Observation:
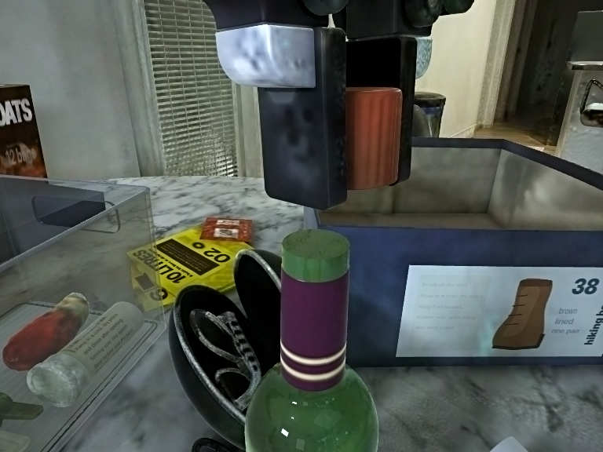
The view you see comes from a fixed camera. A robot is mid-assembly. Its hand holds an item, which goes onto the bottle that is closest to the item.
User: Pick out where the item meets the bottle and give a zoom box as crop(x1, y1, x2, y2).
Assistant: crop(210, 60, 500, 350)
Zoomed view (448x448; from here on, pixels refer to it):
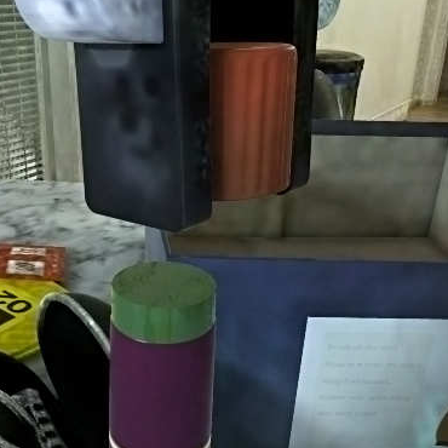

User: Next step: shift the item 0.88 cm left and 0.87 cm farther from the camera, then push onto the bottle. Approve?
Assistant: No. Tilt the item's tail end 3° closer to the camera, pivoting on its lower end. Then make that move, and push it straight on.
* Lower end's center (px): (216, 182)
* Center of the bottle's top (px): (163, 282)
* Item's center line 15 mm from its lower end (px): (218, 90)
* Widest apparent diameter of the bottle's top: 104 px
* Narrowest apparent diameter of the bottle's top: 46 px
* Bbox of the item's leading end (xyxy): [145, 167, 289, 201]
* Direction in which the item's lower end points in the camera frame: [0.02, 0.94, 0.35]
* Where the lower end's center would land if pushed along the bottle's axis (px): (209, 305)
